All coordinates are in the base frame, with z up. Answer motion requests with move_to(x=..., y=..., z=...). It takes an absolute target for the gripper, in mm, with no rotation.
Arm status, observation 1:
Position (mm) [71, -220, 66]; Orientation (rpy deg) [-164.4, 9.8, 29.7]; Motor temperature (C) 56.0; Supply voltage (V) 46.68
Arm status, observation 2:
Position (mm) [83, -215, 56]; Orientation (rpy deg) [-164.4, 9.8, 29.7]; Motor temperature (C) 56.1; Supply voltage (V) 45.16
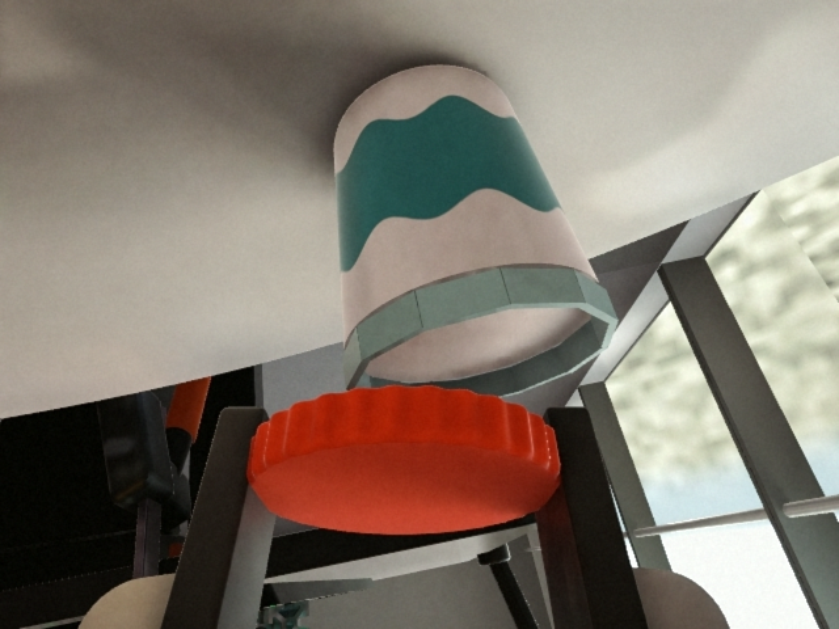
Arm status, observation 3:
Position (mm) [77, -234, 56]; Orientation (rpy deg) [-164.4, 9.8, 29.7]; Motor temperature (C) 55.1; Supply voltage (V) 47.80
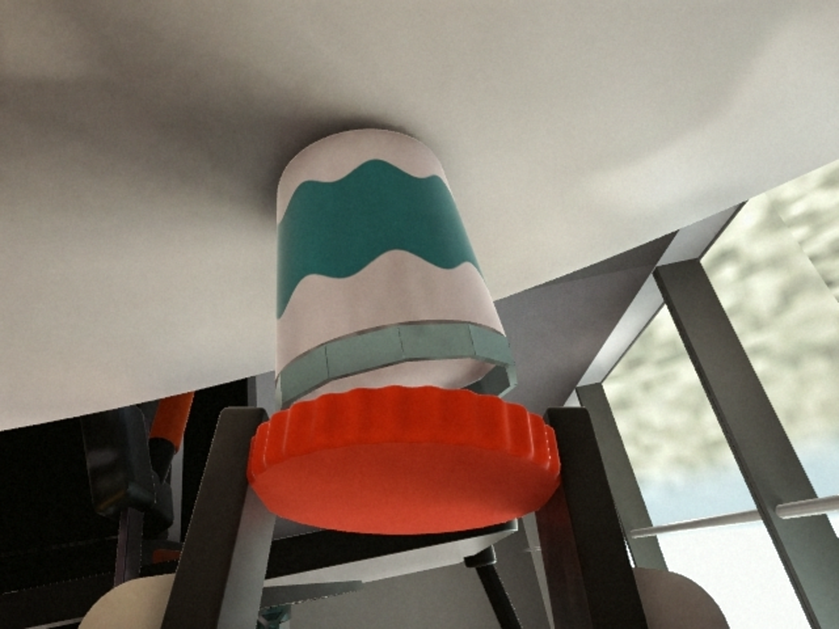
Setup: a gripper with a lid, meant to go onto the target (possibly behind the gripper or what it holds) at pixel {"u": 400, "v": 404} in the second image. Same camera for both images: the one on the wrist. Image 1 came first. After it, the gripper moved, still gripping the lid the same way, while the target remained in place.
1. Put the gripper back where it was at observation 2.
move_to(x=83, y=-215, z=56)
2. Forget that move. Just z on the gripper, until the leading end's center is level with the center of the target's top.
move_to(x=77, y=-234, z=46)
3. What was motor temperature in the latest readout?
55.1 C
